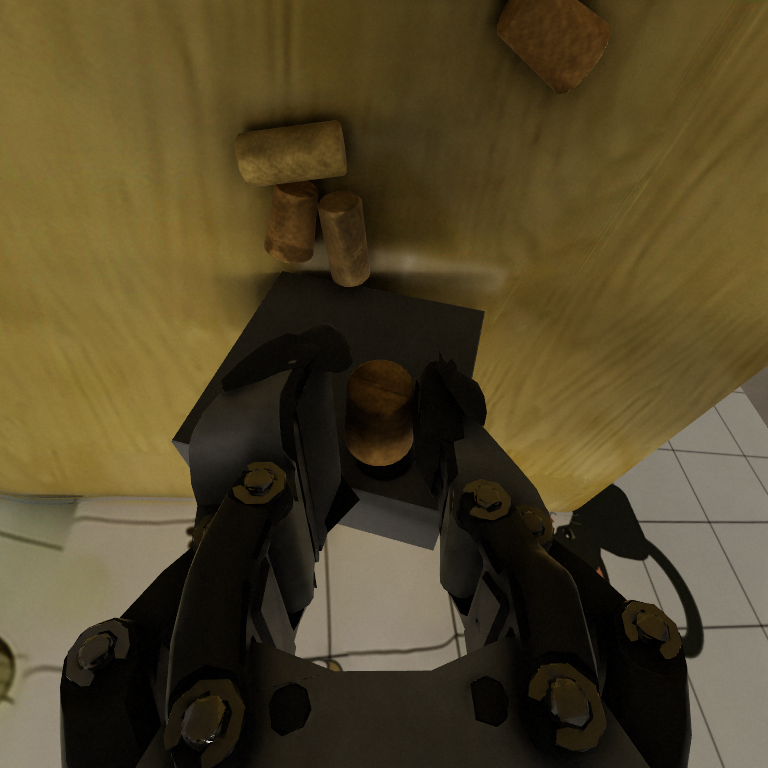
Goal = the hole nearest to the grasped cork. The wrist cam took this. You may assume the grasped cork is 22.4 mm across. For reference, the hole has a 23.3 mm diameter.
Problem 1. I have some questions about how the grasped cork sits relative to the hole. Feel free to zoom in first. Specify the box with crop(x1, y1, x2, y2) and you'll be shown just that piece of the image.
crop(280, 310, 500, 530)
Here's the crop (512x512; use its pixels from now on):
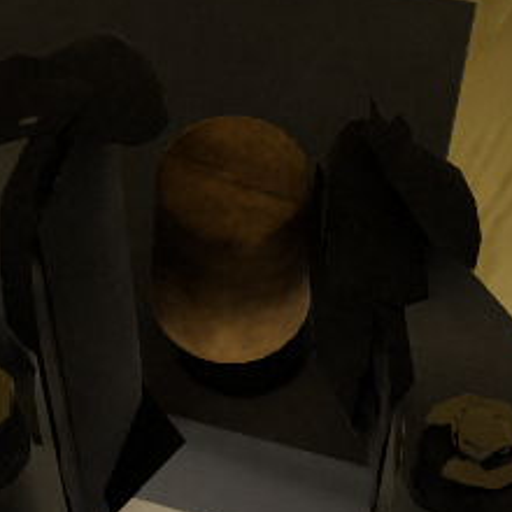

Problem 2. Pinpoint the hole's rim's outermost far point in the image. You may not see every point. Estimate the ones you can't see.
x=244, y=267

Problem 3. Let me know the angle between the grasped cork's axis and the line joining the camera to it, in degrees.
25

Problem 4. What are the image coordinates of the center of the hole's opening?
x=242, y=329

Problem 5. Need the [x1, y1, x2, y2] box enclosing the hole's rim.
[168, 267, 315, 397]

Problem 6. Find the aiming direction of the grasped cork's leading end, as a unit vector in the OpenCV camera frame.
[-0.02, 0.52, 0.85]

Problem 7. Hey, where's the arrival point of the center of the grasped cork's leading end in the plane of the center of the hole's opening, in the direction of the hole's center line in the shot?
x=228, y=362

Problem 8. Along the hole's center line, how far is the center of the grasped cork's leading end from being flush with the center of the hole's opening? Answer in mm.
22.0 mm

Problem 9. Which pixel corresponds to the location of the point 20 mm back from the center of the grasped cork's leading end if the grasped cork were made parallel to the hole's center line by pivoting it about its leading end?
x=233, y=205

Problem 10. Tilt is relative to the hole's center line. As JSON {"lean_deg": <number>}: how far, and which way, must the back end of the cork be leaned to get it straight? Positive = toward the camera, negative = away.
{"lean_deg": -6}

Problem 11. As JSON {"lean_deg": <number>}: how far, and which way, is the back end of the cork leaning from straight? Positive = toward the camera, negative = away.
{"lean_deg": 6}

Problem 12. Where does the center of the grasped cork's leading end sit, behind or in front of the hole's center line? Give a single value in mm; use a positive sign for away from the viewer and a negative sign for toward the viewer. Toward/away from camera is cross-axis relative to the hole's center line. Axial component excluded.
-5.9

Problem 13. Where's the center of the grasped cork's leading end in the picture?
x=230, y=288

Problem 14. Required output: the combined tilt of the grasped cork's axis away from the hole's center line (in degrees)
6
